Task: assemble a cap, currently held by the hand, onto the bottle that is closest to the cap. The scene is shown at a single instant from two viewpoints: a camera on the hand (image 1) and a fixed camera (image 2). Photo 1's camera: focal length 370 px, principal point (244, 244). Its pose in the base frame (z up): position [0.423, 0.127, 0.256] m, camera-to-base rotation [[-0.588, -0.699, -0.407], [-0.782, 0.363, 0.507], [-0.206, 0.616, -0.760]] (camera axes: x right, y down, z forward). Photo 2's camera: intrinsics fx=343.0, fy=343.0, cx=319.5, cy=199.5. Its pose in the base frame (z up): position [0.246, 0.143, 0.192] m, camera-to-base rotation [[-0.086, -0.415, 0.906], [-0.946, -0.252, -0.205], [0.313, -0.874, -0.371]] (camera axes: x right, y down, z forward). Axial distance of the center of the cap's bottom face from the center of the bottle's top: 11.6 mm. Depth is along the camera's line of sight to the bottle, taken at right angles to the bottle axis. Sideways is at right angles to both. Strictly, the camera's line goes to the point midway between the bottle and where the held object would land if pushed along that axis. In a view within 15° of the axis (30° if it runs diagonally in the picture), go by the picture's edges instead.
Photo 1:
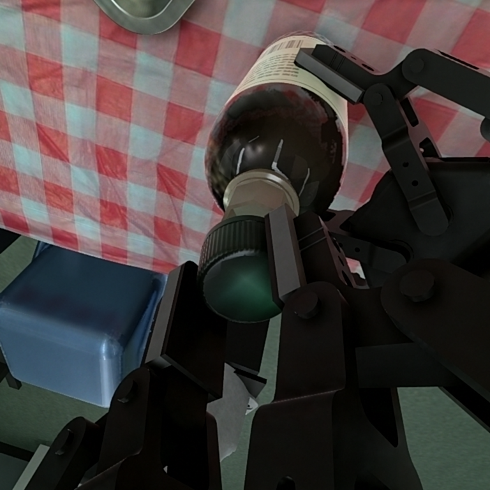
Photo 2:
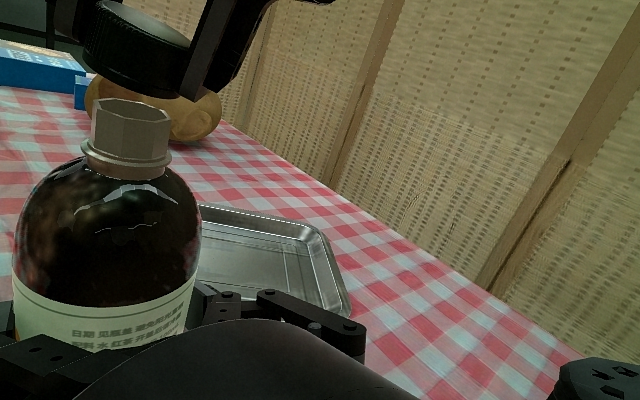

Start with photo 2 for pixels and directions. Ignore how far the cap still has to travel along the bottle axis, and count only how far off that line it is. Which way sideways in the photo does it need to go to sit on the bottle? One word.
right
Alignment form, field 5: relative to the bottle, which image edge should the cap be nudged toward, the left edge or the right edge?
Right edge
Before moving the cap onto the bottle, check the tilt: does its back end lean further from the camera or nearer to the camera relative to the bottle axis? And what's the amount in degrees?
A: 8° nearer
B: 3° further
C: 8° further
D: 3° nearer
A
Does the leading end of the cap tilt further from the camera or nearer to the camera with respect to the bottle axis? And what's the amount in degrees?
further, 8°
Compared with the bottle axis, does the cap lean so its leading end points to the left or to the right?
left
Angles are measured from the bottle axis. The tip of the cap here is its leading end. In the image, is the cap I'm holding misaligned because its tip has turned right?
No
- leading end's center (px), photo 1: (247, 253)
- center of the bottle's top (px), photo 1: (253, 229)
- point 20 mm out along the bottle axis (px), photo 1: (240, 268)
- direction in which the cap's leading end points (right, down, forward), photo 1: [0.01, -0.58, 0.82]
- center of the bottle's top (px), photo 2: (133, 109)
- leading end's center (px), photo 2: (135, 75)
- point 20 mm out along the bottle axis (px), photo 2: (140, 49)
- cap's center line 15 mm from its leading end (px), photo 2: (149, 32)
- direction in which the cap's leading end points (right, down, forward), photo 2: [-0.50, 0.78, 0.38]
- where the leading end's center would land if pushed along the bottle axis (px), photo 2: (131, 109)
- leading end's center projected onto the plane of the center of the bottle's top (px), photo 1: (254, 232)
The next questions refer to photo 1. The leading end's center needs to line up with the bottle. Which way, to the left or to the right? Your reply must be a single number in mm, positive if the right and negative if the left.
-0.6
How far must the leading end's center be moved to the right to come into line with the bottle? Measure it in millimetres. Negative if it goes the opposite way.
-0.6
